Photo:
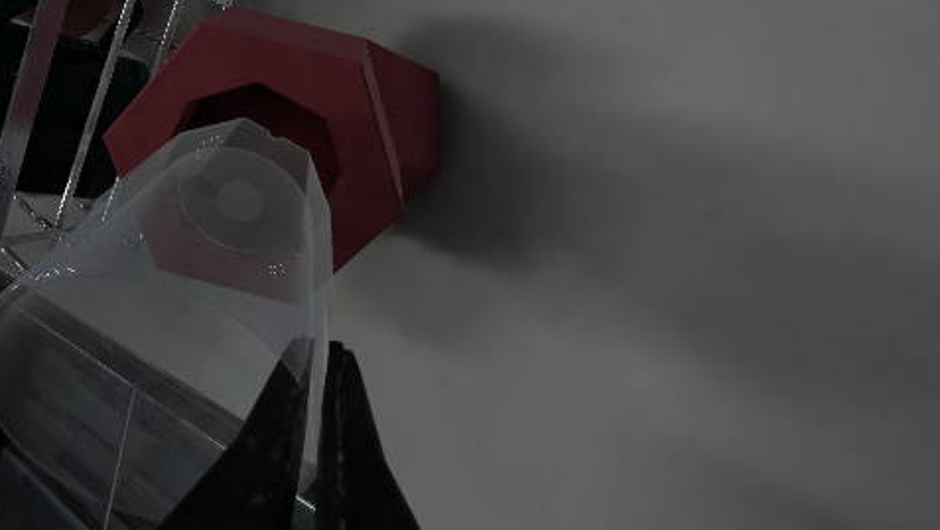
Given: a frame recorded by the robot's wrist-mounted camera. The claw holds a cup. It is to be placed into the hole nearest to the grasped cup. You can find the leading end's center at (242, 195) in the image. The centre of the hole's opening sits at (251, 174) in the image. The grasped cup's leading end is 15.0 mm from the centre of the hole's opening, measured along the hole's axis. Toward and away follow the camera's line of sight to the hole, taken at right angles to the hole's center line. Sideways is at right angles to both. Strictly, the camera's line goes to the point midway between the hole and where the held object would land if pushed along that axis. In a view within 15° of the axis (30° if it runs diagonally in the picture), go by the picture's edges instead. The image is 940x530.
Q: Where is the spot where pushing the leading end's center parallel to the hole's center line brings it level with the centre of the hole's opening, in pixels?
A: (252, 176)
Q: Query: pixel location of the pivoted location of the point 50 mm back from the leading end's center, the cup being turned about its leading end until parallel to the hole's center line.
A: (193, 293)
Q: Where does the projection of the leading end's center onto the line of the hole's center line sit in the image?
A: (241, 194)
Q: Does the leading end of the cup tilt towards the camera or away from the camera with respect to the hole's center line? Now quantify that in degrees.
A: towards, 10°
